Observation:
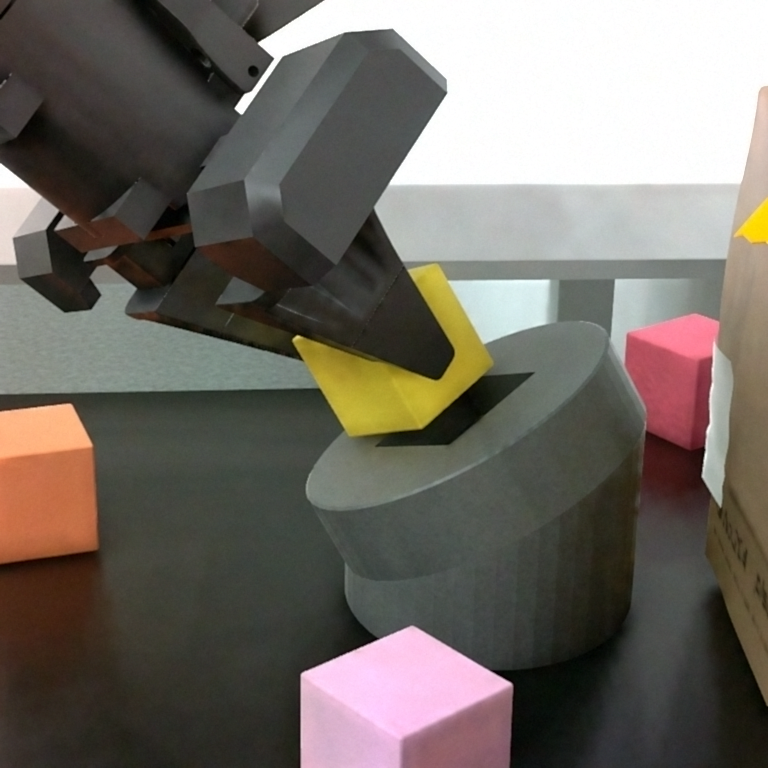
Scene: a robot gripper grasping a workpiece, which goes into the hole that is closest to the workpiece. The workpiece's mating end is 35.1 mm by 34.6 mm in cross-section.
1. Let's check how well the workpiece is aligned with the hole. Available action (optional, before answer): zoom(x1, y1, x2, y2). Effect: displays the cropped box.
zoom(210, 240, 630, 660)
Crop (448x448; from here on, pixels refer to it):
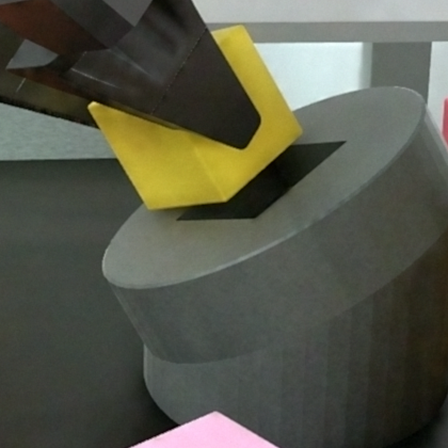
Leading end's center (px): [226, 173]
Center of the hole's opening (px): [260, 181]
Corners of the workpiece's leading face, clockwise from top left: [149, 213], [225, 145], [304, 132], [227, 203]
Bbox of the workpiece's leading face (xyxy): [149, 132, 304, 213]
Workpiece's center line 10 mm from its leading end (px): [208, 143]
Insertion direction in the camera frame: [0.47, 0.84, 0.27]
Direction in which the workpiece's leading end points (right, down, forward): [0.49, 0.83, 0.27]
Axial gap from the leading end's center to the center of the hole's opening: 1.0 mm

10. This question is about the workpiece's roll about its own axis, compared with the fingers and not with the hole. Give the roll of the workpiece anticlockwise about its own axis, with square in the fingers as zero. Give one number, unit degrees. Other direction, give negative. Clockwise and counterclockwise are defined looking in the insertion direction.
+10

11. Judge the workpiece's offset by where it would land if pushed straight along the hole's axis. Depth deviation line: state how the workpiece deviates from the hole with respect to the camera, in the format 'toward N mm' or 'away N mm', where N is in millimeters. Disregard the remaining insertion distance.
away 18.1 mm

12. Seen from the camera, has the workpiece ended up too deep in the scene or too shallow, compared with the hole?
Too deep

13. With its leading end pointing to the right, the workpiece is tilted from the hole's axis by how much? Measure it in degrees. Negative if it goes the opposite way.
+1

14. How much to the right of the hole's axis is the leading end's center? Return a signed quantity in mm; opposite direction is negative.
-6.9

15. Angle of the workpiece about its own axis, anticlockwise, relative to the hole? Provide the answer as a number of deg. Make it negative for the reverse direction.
+5

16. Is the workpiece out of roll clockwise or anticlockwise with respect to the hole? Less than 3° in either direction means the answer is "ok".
Anticlockwise
